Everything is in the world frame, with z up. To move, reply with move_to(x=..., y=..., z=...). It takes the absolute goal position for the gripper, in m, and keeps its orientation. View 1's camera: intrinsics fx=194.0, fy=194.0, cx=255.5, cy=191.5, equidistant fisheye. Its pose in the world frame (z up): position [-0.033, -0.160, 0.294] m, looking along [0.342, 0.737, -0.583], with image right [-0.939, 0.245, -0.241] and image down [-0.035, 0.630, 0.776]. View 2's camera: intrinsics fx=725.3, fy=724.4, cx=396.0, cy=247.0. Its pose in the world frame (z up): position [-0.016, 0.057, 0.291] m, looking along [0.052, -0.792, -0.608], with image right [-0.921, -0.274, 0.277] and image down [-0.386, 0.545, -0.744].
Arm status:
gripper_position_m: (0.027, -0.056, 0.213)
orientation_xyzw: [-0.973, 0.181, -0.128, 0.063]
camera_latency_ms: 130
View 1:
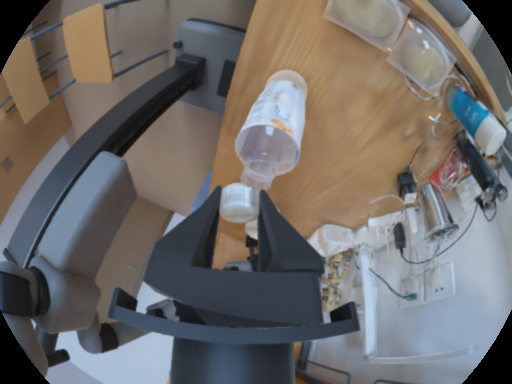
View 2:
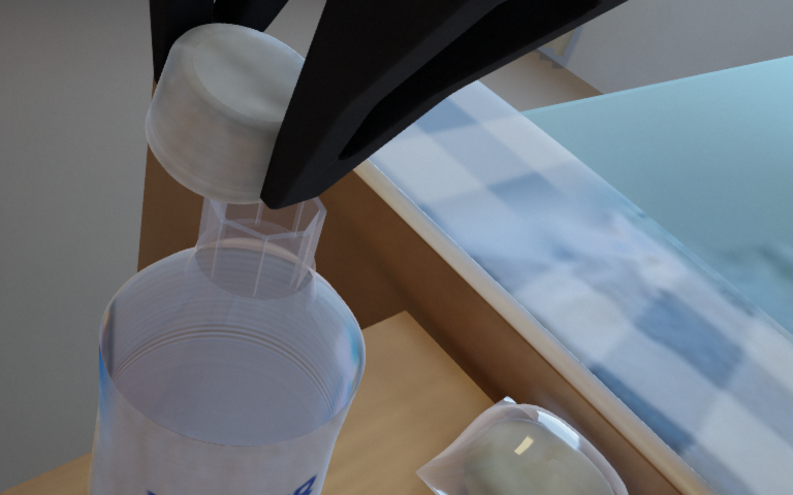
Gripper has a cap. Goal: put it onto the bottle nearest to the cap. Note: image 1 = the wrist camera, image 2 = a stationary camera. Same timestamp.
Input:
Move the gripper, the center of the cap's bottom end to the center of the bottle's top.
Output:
move_to(x=0.017, y=-0.058, z=0.204)
